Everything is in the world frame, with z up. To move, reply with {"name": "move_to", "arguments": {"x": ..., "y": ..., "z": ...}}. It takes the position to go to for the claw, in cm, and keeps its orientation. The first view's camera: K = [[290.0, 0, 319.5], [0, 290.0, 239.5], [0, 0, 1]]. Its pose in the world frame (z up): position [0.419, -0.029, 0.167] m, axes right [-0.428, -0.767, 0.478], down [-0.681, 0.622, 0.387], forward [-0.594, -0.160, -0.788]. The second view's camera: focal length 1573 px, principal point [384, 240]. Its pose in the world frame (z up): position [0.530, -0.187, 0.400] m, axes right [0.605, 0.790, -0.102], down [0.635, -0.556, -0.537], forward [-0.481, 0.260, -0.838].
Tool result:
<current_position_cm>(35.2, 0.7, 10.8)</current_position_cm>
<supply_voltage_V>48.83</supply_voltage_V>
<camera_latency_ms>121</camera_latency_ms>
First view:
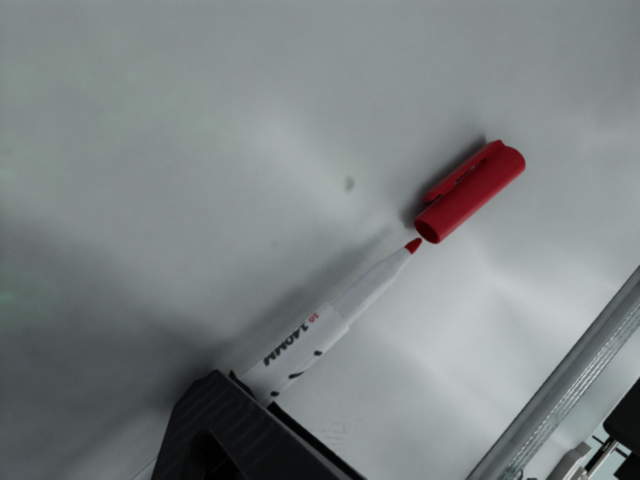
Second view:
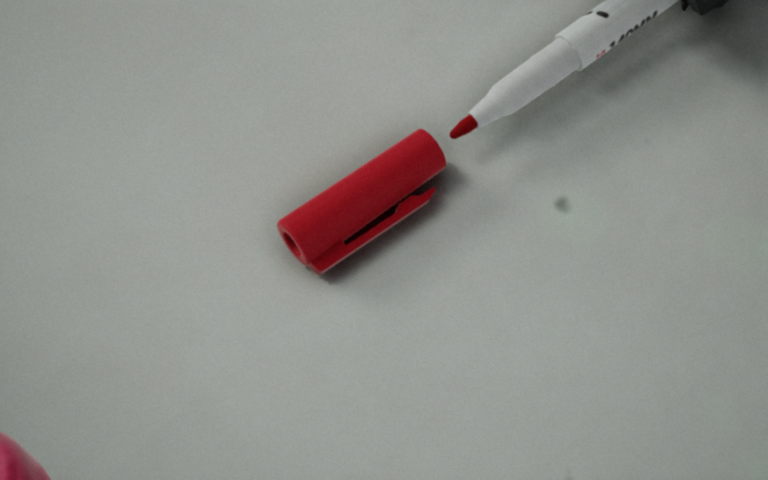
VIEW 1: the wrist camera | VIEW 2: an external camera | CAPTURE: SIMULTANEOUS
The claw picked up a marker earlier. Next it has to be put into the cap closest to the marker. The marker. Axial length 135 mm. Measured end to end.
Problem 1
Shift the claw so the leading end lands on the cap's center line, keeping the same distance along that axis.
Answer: {"name": "move_to", "arguments": {"x": 35.0, "y": 0.7, "z": 10.6}}

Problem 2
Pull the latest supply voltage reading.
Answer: 48.83 V
